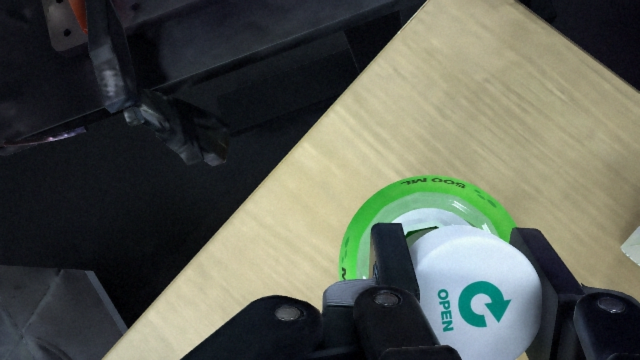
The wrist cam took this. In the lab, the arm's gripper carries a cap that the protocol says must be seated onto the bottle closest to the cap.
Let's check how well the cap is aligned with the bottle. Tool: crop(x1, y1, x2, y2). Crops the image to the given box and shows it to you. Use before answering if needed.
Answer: crop(350, 100, 610, 360)
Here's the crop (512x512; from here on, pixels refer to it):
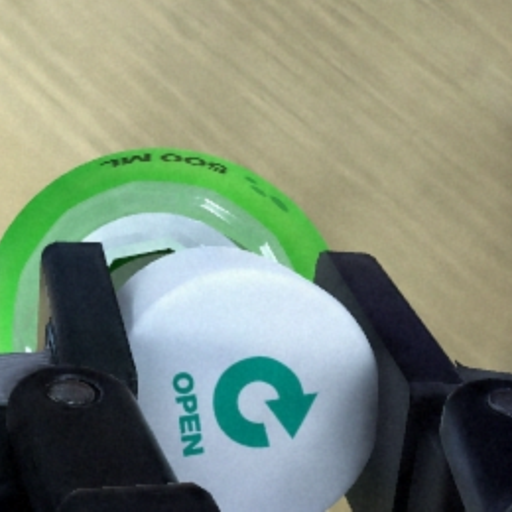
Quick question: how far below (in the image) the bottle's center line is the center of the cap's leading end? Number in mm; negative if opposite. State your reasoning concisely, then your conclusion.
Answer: Bottom at (211, 366), bottle at (154, 316)
Gap along the axis ≈ 13.6 mm
Pushed straight on, it lands at (209, 367)
Its miss has a component of 51.0 px down in the image
Scale that way ≈ 7.58 px/mm
Offset = 51.0 / 7.58 = 6.7 mm
=> 6.7
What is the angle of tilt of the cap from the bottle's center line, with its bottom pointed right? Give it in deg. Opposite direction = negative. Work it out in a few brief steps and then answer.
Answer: Bottom at (211, 366)
20 mm back along its center line: (247, 401)
If it were straight, that would be at (214, 364)
The difference has a component of 31.7 px right
At about 9.5 px/mm, that's 31.7 / 9.5 = 3.3 mm
Its tail end leans asin(3.3 / 20) = 9° that way, so its bottom points left
=> -9
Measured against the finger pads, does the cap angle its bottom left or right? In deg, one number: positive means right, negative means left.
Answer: 0
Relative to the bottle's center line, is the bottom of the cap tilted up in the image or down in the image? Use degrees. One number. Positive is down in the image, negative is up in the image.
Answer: -11
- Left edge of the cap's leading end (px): (89, 370)
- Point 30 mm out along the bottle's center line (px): (147, 304)
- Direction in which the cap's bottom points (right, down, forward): [0.01, -0.03, 1.00]
